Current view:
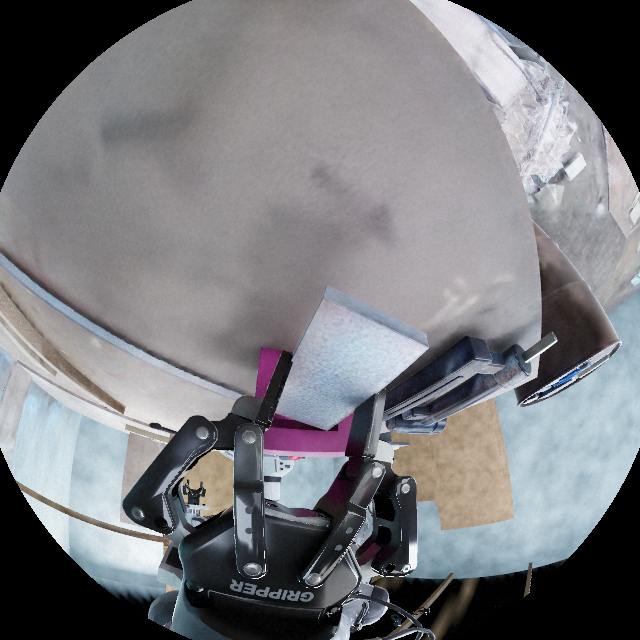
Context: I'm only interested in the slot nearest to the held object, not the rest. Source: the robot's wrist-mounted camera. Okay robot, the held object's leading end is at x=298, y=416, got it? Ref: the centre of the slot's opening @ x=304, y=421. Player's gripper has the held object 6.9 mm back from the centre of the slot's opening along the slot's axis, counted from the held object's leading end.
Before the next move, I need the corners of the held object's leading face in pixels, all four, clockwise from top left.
x=269, y=400, x=329, y=421, x=327, y=430, x=266, y=409
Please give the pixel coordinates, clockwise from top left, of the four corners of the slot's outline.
x=270, y=409, x=337, y=414, x=338, y=431, x=269, y=426
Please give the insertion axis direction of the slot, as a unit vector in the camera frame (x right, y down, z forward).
[-0.28, 0.58, 0.76]
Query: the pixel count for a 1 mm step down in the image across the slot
1.3
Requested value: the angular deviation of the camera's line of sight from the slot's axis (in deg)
18
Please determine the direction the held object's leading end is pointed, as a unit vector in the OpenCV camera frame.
[-0.36, 0.64, 0.67]
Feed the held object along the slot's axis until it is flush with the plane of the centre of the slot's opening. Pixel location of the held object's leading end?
x=296, y=418
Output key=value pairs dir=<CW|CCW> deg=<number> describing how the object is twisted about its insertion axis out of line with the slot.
dir=CW deg=14
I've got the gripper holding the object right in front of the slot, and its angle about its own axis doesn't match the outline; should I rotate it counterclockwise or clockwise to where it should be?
Rotate it 14° counterclockwise.
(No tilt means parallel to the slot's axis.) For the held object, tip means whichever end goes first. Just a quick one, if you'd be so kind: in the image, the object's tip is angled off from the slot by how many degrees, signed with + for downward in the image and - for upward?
+6°
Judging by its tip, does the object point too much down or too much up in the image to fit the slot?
down
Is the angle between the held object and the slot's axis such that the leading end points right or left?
Left
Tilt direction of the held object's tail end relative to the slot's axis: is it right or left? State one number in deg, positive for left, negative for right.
-5
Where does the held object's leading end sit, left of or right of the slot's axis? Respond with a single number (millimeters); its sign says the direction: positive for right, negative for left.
-6
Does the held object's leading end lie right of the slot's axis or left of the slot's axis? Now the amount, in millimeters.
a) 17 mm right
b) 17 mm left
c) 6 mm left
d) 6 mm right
c
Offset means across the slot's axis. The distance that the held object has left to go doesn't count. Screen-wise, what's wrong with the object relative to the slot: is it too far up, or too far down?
It's too far up on the screen.
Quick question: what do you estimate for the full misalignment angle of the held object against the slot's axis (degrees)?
8
